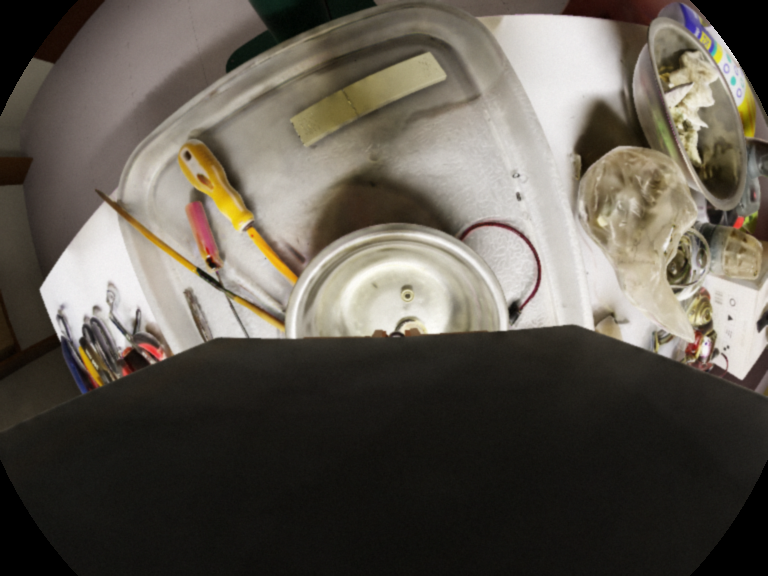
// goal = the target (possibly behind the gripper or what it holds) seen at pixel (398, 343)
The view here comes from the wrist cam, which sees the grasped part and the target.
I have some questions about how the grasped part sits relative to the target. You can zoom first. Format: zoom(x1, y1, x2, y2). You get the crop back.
zoom(220, 190, 560, 530)
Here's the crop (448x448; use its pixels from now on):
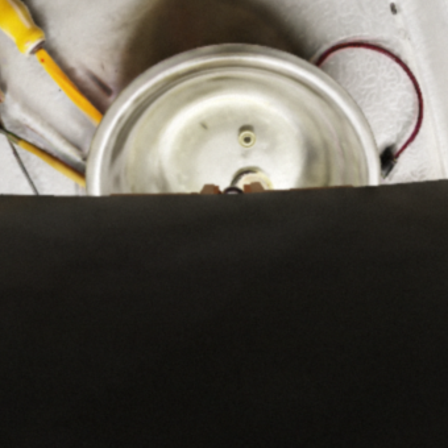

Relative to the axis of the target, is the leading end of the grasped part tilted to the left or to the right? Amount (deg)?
Can't tell exactly from this view: somewhere between 7° left and 26° right. I'd look again from closer, or from another side.

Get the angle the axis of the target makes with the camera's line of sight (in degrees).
25°

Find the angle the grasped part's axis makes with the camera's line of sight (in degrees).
15°

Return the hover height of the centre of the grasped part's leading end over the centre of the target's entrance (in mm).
9.4 mm

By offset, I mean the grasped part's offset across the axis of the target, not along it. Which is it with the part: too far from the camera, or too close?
Too close to the camera, 6.9 mm.

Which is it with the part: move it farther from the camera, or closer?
Move it farther from the camera, 6.9 mm.

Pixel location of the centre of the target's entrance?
(235, 201)

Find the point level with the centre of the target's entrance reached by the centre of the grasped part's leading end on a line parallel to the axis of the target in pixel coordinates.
(232, 188)

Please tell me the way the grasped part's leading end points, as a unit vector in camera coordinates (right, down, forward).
[0.03, -0.09, 1.00]

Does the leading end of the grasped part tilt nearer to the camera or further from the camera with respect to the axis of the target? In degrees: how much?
Can't tell exactly from this view: somewhere between 5° nearer and 28° further. I'd look again from closer, or from another side.

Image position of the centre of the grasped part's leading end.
(232, 196)
